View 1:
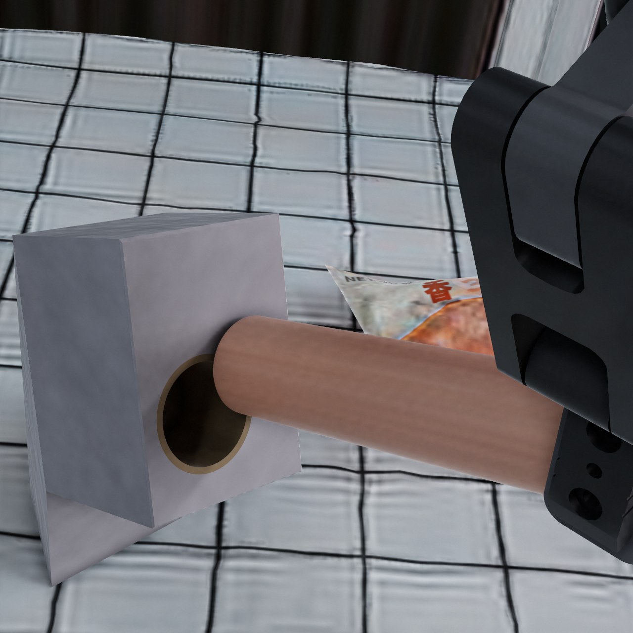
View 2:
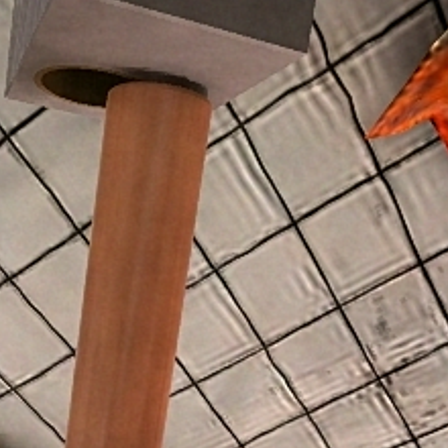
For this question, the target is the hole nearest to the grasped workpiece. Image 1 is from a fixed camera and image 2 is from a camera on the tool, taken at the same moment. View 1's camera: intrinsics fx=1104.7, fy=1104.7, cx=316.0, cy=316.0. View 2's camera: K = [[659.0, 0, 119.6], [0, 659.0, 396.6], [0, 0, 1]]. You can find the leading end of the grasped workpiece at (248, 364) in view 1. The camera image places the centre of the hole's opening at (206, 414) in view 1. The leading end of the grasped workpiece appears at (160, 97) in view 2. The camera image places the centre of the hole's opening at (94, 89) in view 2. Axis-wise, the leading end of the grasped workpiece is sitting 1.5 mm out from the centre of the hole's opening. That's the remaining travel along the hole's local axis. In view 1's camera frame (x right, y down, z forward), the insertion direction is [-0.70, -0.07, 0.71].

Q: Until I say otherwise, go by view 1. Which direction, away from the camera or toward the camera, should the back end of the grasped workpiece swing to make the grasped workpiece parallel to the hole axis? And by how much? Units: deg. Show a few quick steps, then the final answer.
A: Leading end at (248, 364)
50 mm back along its center line: (391, 395)
If it were straight, that would be at (390, 386)
The difference has a component of 3.4 px away from the camera
At about 2.86 px/mm, that's 3.4 / 2.86 = 1.2 mm
Its back end leans asin(1.2 / 50) = 1° that way, so its leading end points toward the camera
Answer: Toward, 1°

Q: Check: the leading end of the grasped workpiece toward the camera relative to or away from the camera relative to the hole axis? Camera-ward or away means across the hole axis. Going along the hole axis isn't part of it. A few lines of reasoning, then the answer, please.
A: View 1: leading end at (248, 364), hole at (206, 414)
View 2: leading end at (160, 97), hole at (94, 89)
Let g be the gap along the axis, d the offset away from view 1's camera, and s the offset downward in view 1
s ≈ -14.7 mm
In view 1 it looks 8.1 mm out along the axis: 0.64 g + 0.77 d + 0.03 s = 8.1
In view 2 it looks -0.6 mm out along the axis: 0.95 g + 0.17 d + 0.25 s = -0.6
Solving: g = 1.5 mm, d = 9.9 mm
Answer: Away

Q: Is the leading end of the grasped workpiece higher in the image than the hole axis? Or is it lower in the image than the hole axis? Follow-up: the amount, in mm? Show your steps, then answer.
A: Leading end at (248, 364), hole at (206, 414)
Gap along the axis ≈ 1.5 mm
Pushed straight in, it lands at (245, 363)
Its miss has a component of 56.7 px up in the image
Scale that way ≈ 3.85 px/mm
Offset = 56.7 / 3.85 = 14.7 mm
Answer: Higher, 14.7 mm

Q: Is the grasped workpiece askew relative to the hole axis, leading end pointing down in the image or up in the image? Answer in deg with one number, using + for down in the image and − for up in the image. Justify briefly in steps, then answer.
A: Leading end at (248, 364)
50 mm back along its center line: (391, 395)
If it were straight, that would be at (390, 386)
The difference has a component of 8.8 px down in the image
At about 4.33 px/mm, that's 8.8 / 4.33 = 2.0 mm
Its back end leans asin(2.0 / 50) = 2° that way, so its leading end points up in the image
Answer: -2
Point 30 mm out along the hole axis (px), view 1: (285, 430)
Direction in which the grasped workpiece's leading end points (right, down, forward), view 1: [-0.70, -0.11, 0.70]
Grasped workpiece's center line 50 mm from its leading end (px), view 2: (133, 299)
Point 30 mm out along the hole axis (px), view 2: (80, 209)
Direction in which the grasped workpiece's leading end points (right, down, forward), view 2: [0.13, -0.98, -0.17]
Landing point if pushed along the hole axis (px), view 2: (161, 90)

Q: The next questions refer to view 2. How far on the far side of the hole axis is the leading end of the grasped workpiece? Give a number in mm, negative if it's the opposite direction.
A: -5.9
